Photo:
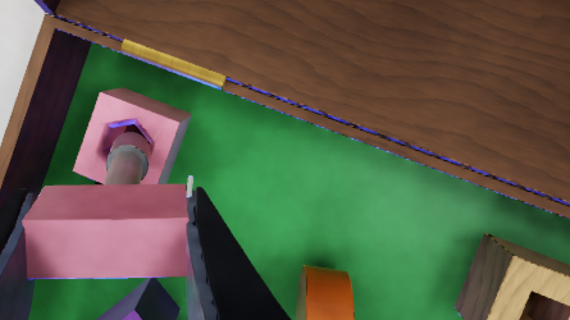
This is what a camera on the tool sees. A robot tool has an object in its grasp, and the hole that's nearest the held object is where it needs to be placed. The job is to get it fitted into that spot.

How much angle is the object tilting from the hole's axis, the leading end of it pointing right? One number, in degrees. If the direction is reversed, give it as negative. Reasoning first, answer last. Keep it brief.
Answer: Leading end at (130, 150)
50 mm back along its center line: (113, 221)
If it were straight, that would be at (69, 191)
The difference has a component of 41.6 px right
At about 4.76 px/mm, that's 41.6 / 4.76 = 8.7 mm
Its tail end leans asin(8.7 / 50) = 10° that way, so its leading end points left
Answer: -10

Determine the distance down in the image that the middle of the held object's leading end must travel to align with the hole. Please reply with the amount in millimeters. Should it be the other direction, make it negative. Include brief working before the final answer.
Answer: Leading end at (130, 150), hole at (125, 147)
Gap along the axis ≈ 2.7 mm
Pushed straight in, it lands at (133, 149)
Its miss has a component of 1.4 px down in the image
Scale that way ≈ 3.34 px/mm
Offset = 1.4 / 3.34 = 0.4 mm
Answer: -0.4

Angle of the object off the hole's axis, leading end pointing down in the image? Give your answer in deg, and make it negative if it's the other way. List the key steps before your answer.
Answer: Leading end at (130, 150)
50 mm back along its center line: (113, 221)
If it were straight, that would be at (69, 191)
The difference has a component of 29.3 px down in the image
At about 4.92 px/mm, that's 29.3 / 4.92 = 6.0 mm
Its tail end leans asin(6.0 / 50) = 7° that way, so its leading end points up in the image
Answer: -7
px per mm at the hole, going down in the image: 3.3
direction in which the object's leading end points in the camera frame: [-0.01, -0.13, 0.99]
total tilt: 12 degrees
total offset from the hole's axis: 2.5 mm
